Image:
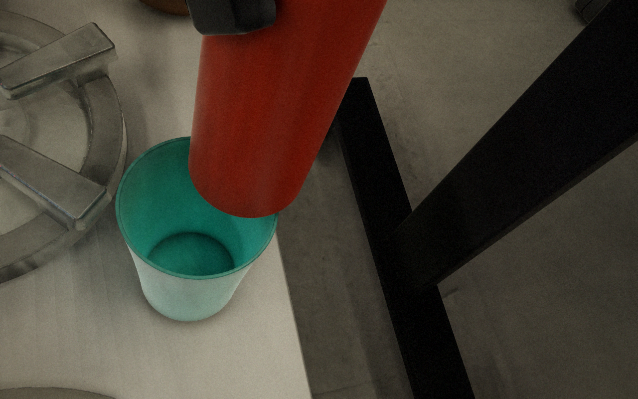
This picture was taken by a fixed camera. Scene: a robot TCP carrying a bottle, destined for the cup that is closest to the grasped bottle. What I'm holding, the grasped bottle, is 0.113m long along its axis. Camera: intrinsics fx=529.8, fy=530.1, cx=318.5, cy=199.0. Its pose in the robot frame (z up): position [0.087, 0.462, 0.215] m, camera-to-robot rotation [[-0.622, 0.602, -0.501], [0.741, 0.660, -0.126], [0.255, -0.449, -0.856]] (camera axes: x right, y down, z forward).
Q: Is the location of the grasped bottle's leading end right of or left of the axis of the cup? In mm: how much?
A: 11.6 mm right

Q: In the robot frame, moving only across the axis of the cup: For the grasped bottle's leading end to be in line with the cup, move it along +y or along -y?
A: -y

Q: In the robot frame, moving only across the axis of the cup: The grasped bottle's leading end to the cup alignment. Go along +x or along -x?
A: +x

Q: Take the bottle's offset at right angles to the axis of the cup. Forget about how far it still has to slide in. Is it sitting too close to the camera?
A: No

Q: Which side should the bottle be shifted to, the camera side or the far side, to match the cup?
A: The camera side, 12.2 mm.

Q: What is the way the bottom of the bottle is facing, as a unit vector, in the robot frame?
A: [0.00, 0.00, -1.00]

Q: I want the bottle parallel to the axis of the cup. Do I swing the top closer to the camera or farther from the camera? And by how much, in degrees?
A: 0 deg

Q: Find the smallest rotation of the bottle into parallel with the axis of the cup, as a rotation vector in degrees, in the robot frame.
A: [0, 0, 0]

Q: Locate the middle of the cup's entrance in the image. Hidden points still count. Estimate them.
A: [200, 202]

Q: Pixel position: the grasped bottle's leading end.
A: [247, 167]

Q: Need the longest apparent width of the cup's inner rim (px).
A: 156

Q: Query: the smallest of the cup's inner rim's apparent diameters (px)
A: 135

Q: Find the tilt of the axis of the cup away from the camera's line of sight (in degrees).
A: 27

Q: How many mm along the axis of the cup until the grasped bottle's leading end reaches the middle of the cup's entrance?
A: 5.8 mm

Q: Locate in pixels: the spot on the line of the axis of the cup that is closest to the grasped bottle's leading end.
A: [201, 194]

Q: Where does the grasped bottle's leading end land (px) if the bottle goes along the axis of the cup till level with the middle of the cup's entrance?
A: [244, 176]
